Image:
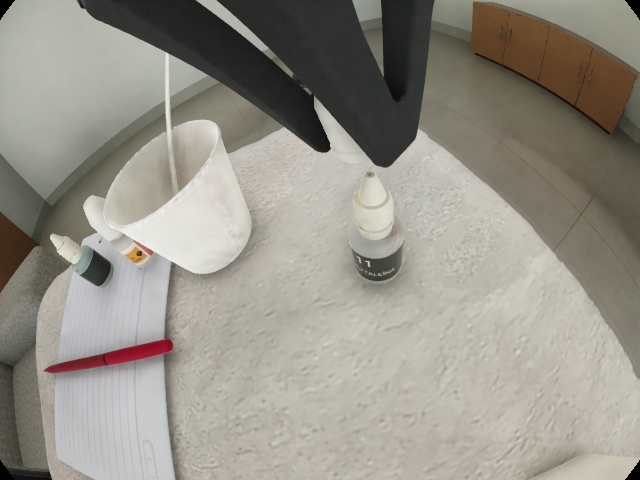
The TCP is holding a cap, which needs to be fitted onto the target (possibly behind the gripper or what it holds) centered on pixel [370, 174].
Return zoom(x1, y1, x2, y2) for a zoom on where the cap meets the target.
zoom(320, 90, 430, 200)
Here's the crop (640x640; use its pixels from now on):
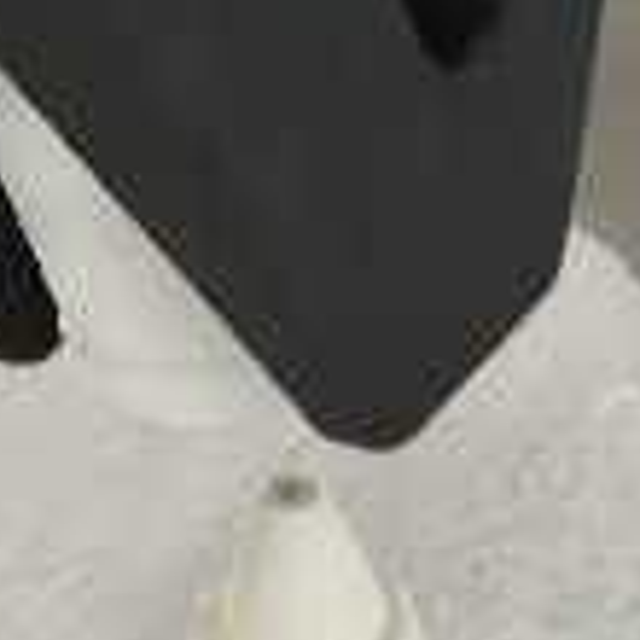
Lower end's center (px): (277, 303)
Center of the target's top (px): (291, 492)
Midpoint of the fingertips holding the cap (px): (262, 330)
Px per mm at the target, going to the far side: 13.5
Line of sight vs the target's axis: 46°
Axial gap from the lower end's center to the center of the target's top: 12.5 mm
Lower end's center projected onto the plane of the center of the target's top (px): (294, 496)

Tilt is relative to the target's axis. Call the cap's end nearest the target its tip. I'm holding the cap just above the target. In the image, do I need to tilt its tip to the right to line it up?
No

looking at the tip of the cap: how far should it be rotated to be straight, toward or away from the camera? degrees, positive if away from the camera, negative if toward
+9°

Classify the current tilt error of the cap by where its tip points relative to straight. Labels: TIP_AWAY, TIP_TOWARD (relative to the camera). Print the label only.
TIP_TOWARD
